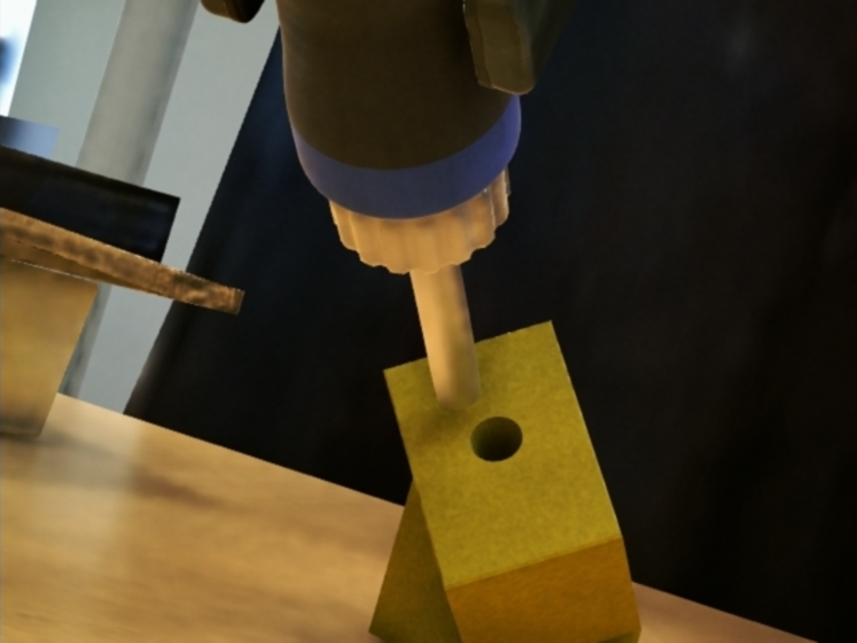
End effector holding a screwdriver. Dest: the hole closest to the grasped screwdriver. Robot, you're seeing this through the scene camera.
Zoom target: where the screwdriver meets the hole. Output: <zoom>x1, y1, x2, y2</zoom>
<zoom>330, 300, 540, 510</zoom>
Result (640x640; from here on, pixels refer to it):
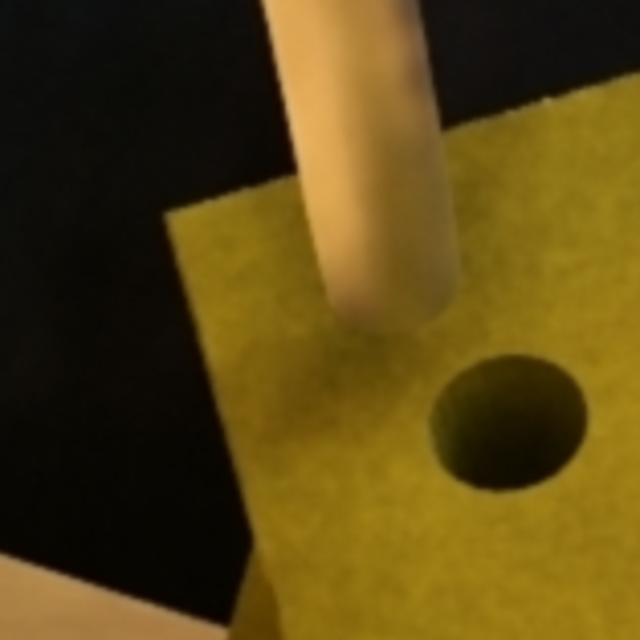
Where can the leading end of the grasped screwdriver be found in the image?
[393, 279]
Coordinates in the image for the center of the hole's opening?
[508, 422]
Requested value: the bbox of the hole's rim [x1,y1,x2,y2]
[428, 354, 587, 491]
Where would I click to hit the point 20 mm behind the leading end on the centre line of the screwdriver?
[355, 77]
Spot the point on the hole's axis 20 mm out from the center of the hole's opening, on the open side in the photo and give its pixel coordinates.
[458, 241]
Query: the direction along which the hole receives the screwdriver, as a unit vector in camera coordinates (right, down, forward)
[0.16, 0.54, 0.83]
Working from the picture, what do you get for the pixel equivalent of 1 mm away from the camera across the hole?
15.0
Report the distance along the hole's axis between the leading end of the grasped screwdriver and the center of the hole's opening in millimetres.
6.8 mm
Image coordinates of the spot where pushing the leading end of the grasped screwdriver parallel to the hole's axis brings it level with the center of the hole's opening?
[411, 340]
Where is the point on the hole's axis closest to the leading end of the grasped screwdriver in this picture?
[491, 362]
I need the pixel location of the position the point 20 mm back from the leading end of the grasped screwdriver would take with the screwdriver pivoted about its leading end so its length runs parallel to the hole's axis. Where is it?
[338, 91]
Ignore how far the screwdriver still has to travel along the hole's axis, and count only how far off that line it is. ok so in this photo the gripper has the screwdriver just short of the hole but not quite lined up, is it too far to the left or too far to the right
too far to the left
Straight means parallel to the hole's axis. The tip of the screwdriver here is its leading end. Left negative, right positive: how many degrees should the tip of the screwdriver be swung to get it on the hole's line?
3°
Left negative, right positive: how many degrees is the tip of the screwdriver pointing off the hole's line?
-3°
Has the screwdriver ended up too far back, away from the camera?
Yes
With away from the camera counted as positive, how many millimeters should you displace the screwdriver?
-7.1 mm
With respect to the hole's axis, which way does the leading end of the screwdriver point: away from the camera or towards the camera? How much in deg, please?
towards, 2°
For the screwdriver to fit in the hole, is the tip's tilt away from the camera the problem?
No
